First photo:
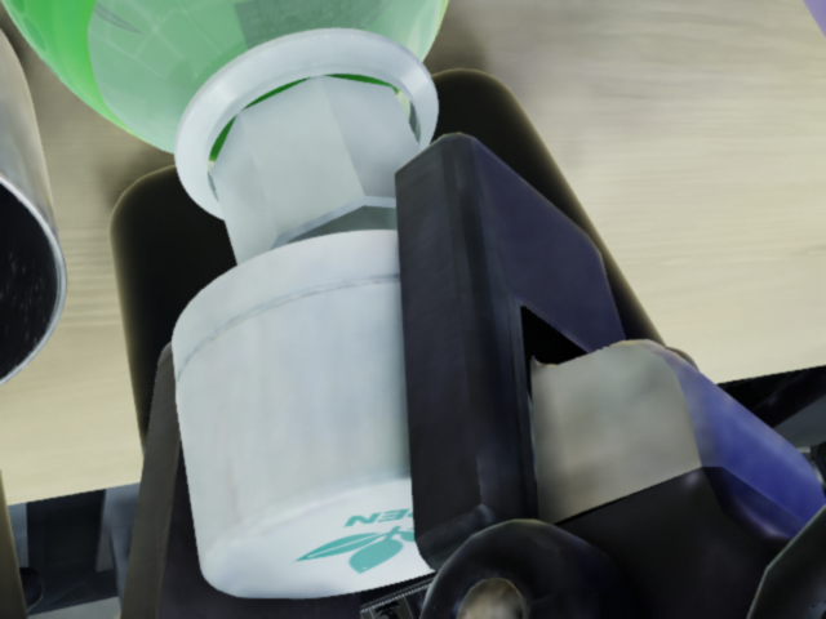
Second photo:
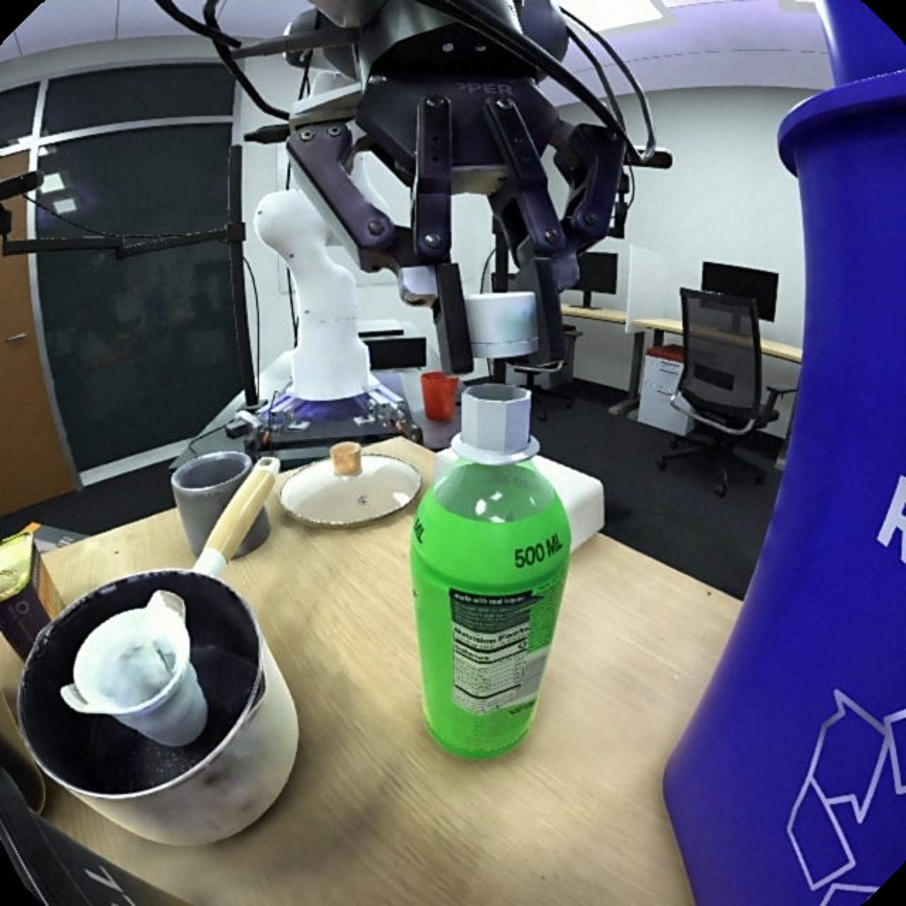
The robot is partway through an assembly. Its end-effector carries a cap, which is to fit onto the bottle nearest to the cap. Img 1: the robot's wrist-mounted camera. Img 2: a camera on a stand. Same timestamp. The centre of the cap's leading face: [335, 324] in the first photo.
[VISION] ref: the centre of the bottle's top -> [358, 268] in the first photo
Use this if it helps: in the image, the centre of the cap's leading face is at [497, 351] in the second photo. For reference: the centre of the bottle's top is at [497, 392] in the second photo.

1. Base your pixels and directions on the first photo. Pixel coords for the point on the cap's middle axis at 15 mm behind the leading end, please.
[370, 477]

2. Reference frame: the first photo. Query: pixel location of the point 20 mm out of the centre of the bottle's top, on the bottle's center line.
[417, 429]

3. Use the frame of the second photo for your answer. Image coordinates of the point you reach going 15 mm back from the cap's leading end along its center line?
[494, 310]

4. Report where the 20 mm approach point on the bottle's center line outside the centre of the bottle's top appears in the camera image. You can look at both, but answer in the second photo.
[498, 334]

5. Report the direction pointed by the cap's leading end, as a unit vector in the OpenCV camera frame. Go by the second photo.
[0.09, 0.92, 0.38]

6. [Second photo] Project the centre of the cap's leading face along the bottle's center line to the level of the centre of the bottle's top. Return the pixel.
[496, 383]

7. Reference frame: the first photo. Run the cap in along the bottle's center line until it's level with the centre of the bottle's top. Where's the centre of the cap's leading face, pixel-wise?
[300, 221]

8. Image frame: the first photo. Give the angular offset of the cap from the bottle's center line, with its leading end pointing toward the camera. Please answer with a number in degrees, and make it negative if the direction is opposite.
1

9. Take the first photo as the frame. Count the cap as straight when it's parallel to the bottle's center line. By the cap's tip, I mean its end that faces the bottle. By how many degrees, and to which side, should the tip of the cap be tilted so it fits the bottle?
5° to the left

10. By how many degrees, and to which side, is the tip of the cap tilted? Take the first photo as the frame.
5° to the right

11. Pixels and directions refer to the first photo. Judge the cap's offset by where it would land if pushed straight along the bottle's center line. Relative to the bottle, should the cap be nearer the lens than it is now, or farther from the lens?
Farther

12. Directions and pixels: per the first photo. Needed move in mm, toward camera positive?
-11.6 mm

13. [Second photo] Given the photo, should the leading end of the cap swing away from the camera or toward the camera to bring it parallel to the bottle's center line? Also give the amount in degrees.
away, 1°

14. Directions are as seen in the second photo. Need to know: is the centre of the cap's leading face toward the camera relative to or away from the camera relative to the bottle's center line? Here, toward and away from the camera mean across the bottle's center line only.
away

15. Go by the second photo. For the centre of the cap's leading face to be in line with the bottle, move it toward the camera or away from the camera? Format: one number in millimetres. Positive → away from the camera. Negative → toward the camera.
-12.2
